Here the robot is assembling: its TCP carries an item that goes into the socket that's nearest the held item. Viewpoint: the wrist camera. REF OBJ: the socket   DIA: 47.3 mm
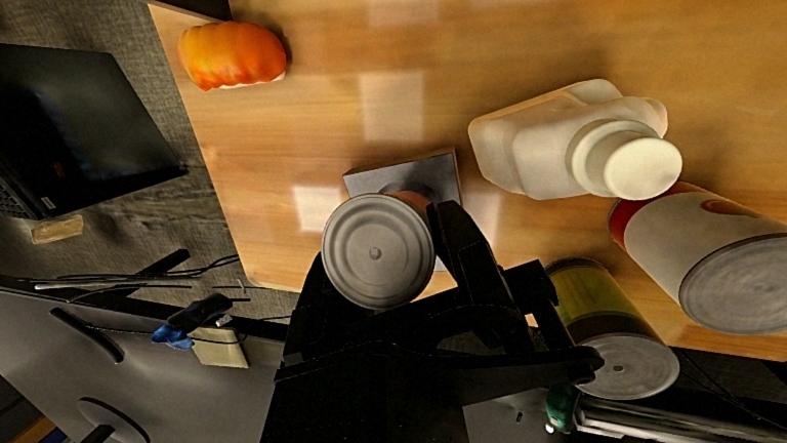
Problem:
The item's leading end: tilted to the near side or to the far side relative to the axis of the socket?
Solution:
far side

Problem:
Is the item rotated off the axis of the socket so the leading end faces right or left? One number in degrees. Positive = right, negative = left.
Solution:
7.2

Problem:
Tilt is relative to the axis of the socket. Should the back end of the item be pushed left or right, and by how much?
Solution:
Right, 7.2°

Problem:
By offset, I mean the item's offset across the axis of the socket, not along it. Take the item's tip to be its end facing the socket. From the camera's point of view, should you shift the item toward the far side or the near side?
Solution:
The near side

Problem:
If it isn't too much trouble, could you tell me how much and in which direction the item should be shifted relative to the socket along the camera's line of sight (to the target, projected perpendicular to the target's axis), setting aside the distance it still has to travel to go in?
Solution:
1.2 mm toward the camera

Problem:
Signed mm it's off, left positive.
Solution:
-2.1 mm

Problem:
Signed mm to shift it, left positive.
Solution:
2.1 mm

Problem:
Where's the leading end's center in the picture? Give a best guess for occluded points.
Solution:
(407, 227)

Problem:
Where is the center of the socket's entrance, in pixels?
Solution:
(407, 217)

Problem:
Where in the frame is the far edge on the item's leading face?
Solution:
(392, 259)

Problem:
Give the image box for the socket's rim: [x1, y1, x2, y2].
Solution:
[370, 179, 447, 250]

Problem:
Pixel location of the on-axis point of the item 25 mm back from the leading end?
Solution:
(397, 235)

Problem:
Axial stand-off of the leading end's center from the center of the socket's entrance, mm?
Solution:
9.5 mm

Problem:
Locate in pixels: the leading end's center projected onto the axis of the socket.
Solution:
(404, 224)

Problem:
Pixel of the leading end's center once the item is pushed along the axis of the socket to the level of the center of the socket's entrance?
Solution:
(410, 220)
